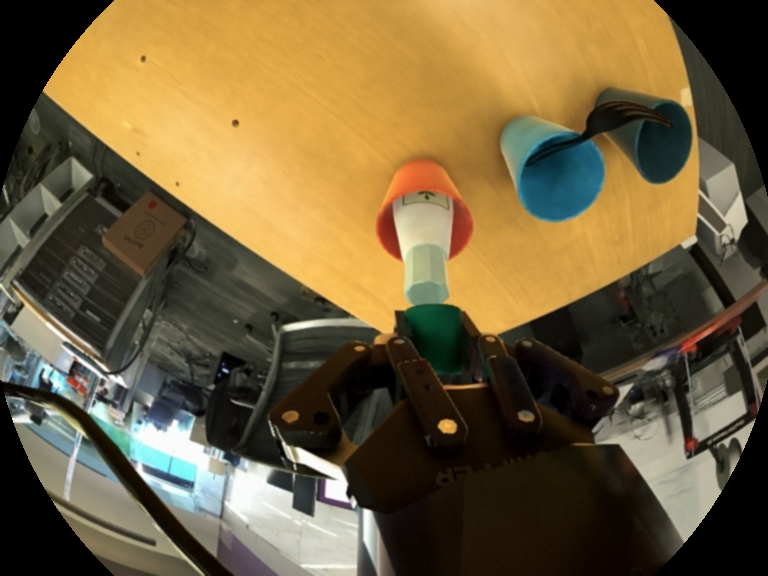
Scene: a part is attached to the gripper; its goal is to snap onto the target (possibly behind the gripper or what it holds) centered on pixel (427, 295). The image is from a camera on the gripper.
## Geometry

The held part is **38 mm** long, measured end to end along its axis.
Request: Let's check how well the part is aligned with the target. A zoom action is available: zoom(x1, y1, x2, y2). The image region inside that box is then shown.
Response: zoom(370, 240, 520, 390)
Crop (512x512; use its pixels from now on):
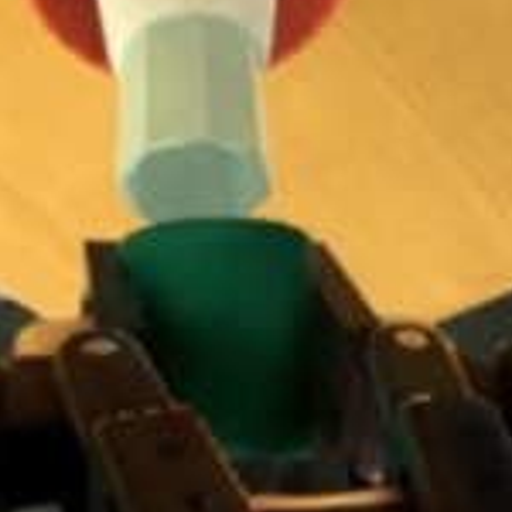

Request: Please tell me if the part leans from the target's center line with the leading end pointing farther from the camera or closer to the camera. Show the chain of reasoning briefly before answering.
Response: If it were straight, the part would be seen about 54° from end-on
It's seen about 77° from end-on
Its back end leans 77 - 54 = 23° farther from the camera, so its leading end points closer to the camera
So: closer

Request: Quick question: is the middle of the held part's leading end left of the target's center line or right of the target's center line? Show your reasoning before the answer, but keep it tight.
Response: Leading end at (216, 239), target at (194, 188)
Gap along the axis ≈ 12.1 mm
Pushed straight on, it lands at (213, 186)
Its miss has a component of 18.9 px right
Scale that way ≈ 5.42 px/mm
Offset = 18.9 / 5.42 = 3.5 mm
So: right

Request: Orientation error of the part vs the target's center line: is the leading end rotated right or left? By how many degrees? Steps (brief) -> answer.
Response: Leading end at (216, 239)
30 mm back along its center line: (216, 410)
If it were straight, that would be at (221, 393)
The difference has a component of 4.7 px left
At about 6.1 px/mm, that's 4.7 / 6.1 = 0.8 mm
Its back end leans asin(0.8 / 30) = 2° that way, so its leading end points right
So: 2° right

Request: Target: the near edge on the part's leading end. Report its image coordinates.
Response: (215, 214)

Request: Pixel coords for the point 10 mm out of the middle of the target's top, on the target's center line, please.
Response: (196, 231)

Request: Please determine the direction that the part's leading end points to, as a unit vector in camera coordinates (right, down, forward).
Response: [0.03, -0.95, 0.31]
